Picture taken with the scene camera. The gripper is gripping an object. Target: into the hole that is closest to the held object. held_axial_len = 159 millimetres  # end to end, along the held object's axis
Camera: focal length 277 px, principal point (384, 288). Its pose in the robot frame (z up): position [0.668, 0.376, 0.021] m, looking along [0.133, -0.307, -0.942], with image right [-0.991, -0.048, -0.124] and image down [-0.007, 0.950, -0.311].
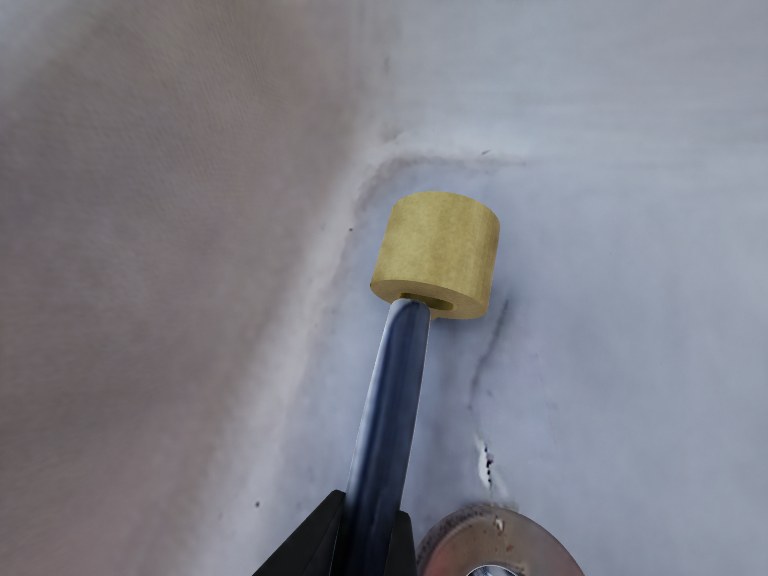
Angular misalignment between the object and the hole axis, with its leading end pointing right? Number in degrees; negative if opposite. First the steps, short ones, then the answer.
Leading end at (412, 300)
50 mm back along its center line: (374, 488)
If it were straight, that would be at (369, 483)
The difference has a component of 6.5 px right
At about 4.0 px/mm, that's 6.5 / 4.0 = 1.6 mm
Its rear end leans asin(1.6 / 50) = 2° that way, so its leading end points left
So: -2
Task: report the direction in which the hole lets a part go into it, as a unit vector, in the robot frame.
[-0.21, -0.98, 0.00]
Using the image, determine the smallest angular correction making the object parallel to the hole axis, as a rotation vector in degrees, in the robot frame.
[-3, 1, -2]
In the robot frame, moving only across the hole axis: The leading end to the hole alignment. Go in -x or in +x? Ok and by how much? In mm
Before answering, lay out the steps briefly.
Move right ≈ 4.0 mm, along [-0.98, 0.21, -0.06]
Move away from the camera ≈ 3.6 mm, along [0.06, -0.01, -1.00]
x: 4.0 × -0.98 + 3.6 × 0.06 = -3.7 mm
So: -x, 3.7 mm
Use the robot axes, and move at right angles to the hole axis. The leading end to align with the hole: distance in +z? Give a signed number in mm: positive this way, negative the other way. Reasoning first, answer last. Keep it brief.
Move right ≈ 4.0 mm, along [-0.98, 0.21, -0.06]
Move away from the camera ≈ 3.6 mm, along [0.06, -0.01, -1.00]
z: 4.0 × -0.06 + 3.6 × -1.0 = -3.8 mm
So: -3.8
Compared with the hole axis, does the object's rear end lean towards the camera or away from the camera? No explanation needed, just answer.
Towards
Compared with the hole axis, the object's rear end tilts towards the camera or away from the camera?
Towards
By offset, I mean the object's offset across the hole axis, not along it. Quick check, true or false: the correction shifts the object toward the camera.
False
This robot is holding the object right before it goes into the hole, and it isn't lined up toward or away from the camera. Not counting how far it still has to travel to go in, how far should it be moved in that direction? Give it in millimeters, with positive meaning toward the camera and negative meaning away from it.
-3.6 mm
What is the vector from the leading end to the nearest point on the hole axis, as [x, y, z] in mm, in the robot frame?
[-3.7, 0.8, -3.8]
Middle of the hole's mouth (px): (425, 301)
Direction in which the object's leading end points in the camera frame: [0.22, -0.92, 0.33]
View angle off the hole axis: 75 deg
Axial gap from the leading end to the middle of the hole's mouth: 1.5 mm
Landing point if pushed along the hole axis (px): (413, 296)
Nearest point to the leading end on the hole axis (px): (424, 306)
